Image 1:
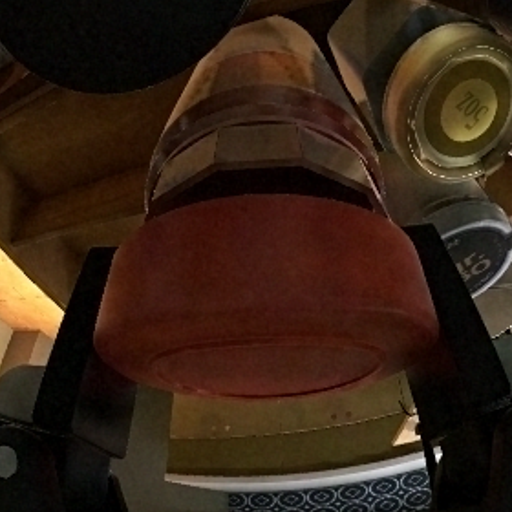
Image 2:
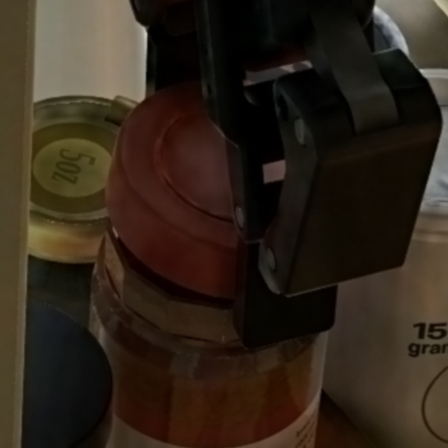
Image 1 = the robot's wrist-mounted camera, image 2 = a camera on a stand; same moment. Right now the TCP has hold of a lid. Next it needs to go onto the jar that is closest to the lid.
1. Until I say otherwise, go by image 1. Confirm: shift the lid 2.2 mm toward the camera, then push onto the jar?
Not yet. Swing the lid's back end 8° toward the camera, pivoting on its leading end. Then make that move, and slide it straight on.

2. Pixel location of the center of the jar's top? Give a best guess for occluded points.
(267, 268)

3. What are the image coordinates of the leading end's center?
(266, 297)

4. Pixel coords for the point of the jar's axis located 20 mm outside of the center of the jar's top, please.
(271, 368)

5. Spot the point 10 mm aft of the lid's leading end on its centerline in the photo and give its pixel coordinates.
(268, 349)

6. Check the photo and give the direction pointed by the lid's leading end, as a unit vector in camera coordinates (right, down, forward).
[-0.03, -0.71, 0.70]

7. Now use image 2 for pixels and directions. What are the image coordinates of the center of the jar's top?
(217, 225)

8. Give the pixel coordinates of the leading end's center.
(228, 209)

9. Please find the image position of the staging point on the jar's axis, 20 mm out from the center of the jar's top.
(221, 163)

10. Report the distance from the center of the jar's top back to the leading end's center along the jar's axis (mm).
5.0 mm

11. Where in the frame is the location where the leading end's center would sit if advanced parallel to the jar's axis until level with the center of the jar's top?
(227, 225)

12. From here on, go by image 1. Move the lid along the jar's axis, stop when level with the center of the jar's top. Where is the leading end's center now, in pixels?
(265, 275)

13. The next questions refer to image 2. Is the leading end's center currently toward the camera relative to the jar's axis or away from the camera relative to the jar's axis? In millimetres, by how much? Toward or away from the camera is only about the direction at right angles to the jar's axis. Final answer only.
Away, 0.4 mm

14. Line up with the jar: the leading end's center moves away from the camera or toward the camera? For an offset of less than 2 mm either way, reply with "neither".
neither
